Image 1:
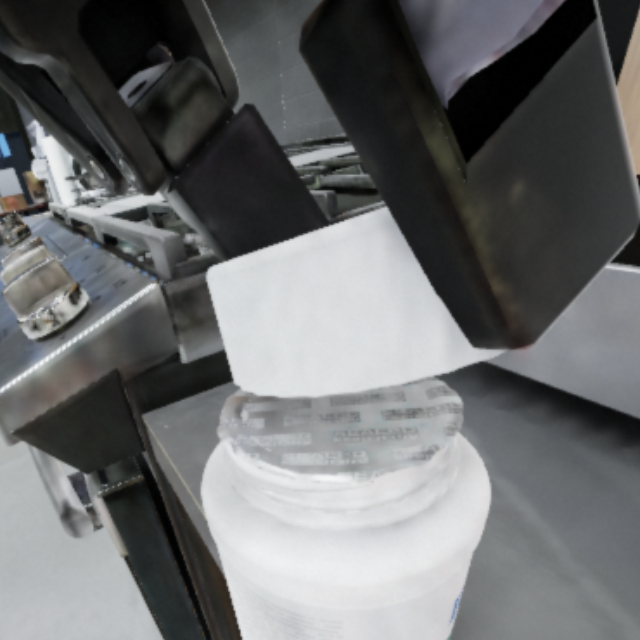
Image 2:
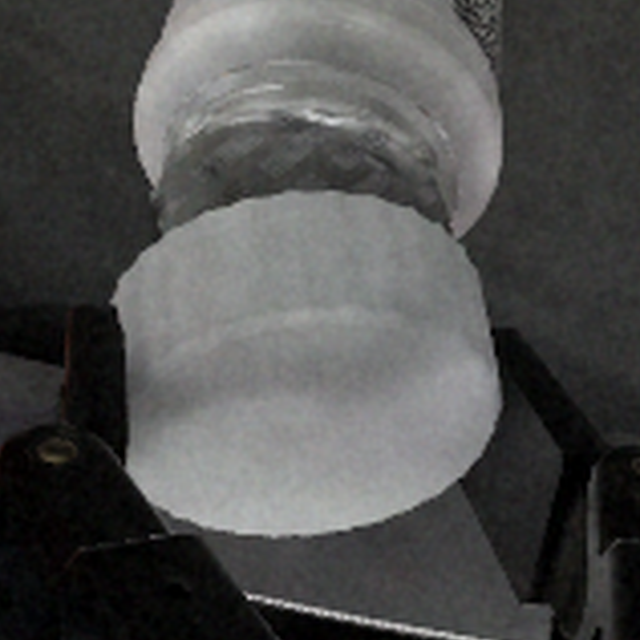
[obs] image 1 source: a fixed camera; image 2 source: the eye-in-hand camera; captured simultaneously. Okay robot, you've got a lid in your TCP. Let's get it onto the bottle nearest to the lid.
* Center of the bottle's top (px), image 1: [331, 403]
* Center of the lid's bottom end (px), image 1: [375, 338]
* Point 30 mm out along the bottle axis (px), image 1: [327, 210]
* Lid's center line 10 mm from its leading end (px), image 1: [366, 279]
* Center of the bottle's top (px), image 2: [299, 226]
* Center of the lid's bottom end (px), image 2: [294, 324]
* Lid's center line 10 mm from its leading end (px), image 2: [301, 383]
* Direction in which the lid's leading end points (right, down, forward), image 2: [0.01, -0.70, 0.72]
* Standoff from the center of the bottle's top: 7.9 mm
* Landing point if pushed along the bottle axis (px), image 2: [303, 280]
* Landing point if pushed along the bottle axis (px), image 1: [373, 379]
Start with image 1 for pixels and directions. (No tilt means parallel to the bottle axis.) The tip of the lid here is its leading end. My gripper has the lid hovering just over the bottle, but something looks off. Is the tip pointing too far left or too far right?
Too far right.
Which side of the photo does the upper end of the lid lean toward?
The left.
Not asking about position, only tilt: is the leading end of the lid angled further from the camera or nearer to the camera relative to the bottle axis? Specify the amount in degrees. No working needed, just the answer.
10 degrees nearer
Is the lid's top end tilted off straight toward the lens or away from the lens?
Away from the lens, 10 degrees.
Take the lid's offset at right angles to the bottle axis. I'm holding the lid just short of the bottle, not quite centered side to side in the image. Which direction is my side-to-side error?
Rightward.
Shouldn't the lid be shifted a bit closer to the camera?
Yes
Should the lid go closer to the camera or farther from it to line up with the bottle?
Closer
